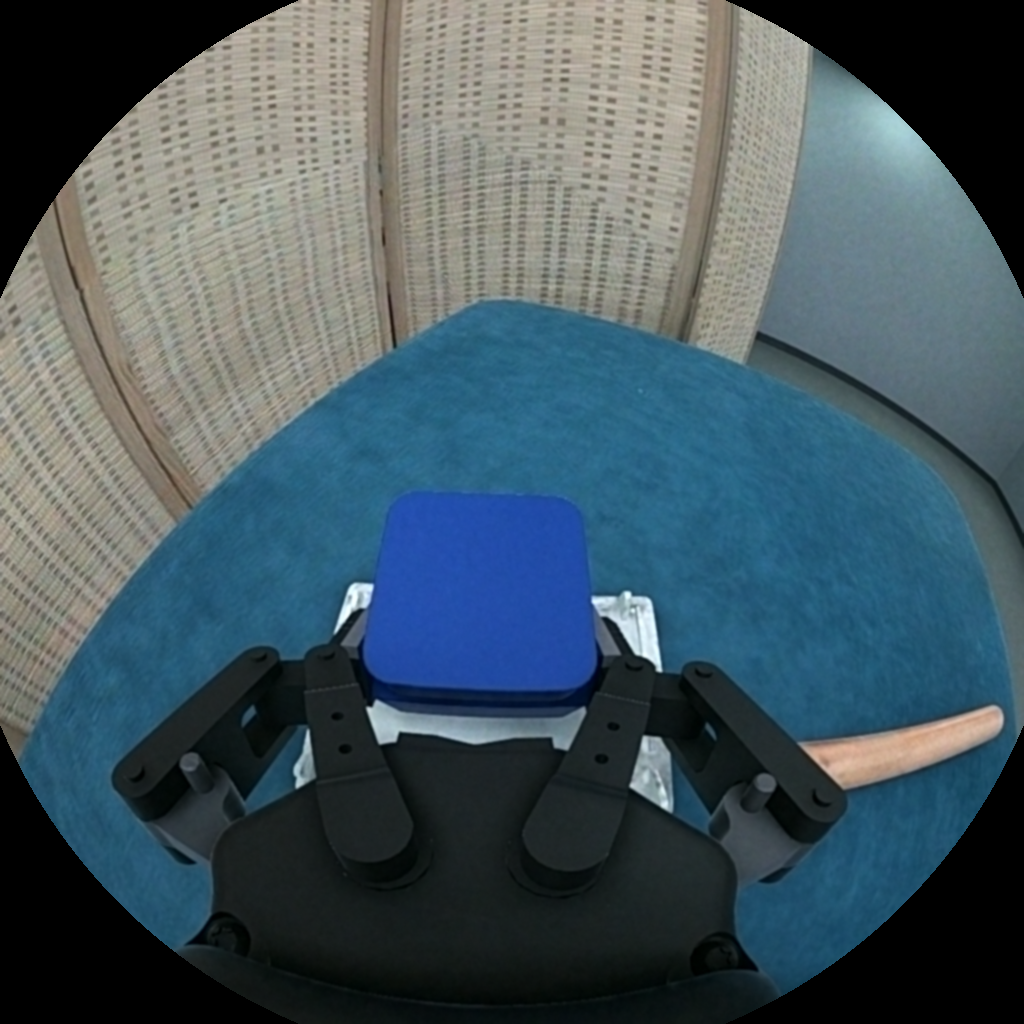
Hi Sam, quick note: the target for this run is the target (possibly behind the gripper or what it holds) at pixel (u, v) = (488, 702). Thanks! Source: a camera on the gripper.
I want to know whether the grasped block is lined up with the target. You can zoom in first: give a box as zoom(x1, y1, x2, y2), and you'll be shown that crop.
zoom(230, 310, 820, 900)
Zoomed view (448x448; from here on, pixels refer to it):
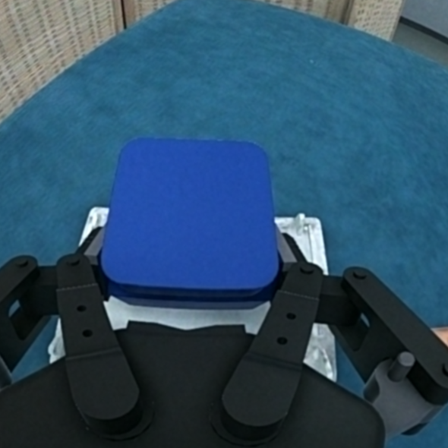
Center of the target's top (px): (196, 298)
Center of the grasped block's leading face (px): (192, 250)
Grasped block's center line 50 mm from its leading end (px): (191, 212)
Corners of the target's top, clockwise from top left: (86, 204), (319, 216), (338, 385), (49, 367)
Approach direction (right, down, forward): [-0.04, 0.65, 0.75]
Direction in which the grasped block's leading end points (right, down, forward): [-0.06, 0.58, 0.81]
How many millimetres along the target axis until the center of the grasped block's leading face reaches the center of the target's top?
Hard to tell when looking along the axis: roughly 1 to 17 mm. A look from the side would help.
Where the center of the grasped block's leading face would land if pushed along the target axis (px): (192, 254)
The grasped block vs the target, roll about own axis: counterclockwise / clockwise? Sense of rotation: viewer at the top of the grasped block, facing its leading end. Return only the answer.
Counterclockwise
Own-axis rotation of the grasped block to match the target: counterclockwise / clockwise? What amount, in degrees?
Clockwise, 2 deg
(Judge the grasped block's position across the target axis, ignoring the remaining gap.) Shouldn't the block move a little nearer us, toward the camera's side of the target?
Yes
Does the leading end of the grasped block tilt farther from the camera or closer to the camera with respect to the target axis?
Farther
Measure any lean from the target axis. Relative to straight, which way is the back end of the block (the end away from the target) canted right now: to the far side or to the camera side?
Camera side
